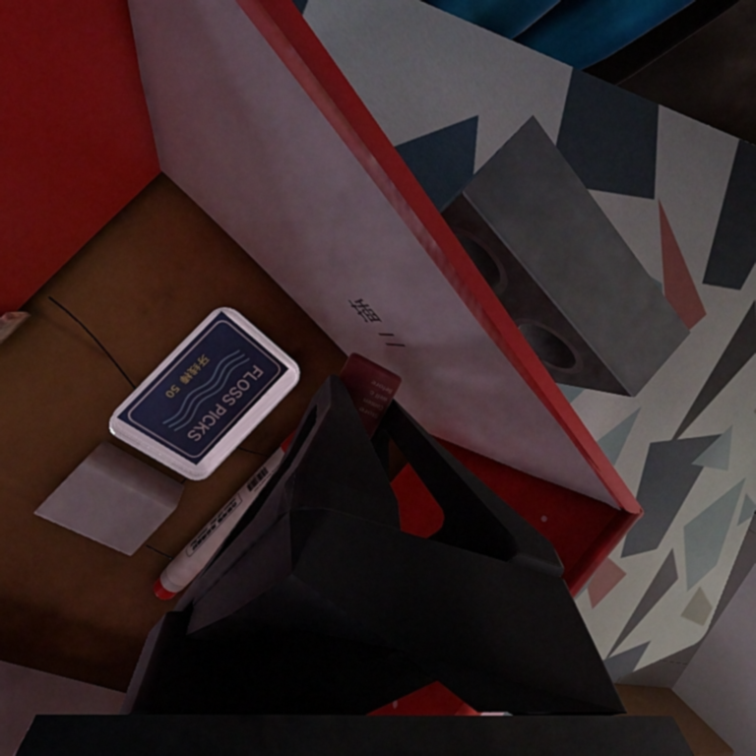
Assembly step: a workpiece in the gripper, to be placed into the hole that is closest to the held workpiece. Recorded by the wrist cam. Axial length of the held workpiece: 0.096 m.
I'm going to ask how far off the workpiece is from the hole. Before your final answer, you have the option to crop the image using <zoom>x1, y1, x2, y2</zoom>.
<zoom>290, 160, 570, 440</zoom>
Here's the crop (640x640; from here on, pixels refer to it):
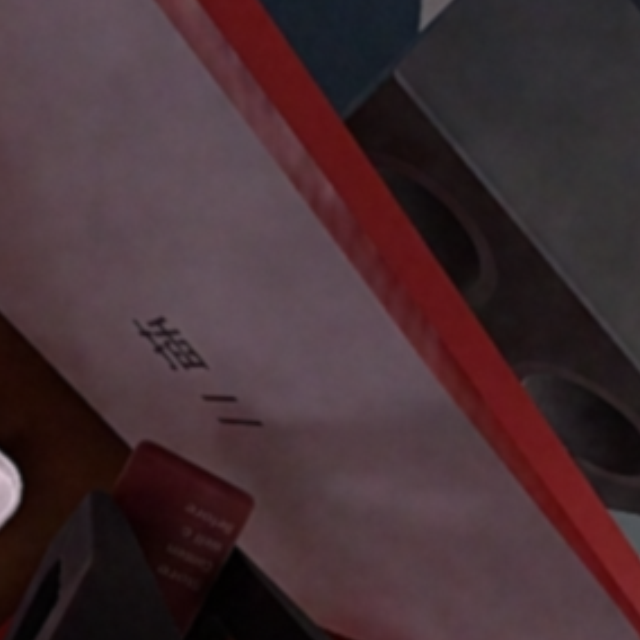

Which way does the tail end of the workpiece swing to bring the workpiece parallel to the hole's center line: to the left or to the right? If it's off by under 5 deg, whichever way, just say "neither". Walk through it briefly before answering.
Leading end at [201, 466]
10 mm back along its center line: [173, 518]
If it were straight, that would be at [161, 510]
The difference has a component of 14.4 px to the right
At about 5.95 px/mm, that's 14.4 / 5.95 = 2.4 mm
Its tail end leans asin(2.4 / 10) = 14° that way, so its leading end points to the left
=> Left

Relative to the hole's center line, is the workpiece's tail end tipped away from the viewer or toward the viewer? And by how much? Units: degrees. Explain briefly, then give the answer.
If it were straight, the workpiece would be seen about 86° from end-on
It's seen about 91° from end-on
Its tail end leans 91 - 86 = 5° away from the viewer, so its leading end points toward the viewer
=> Away, 5 deg

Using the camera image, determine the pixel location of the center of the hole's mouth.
[414, 233]

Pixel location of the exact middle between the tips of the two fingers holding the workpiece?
[144, 540]

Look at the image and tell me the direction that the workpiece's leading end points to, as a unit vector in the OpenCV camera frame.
[0.48, -0.88, -0.05]

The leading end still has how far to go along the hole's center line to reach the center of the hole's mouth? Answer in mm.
53.9 mm

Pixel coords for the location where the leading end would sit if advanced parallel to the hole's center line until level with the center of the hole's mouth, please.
[413, 234]
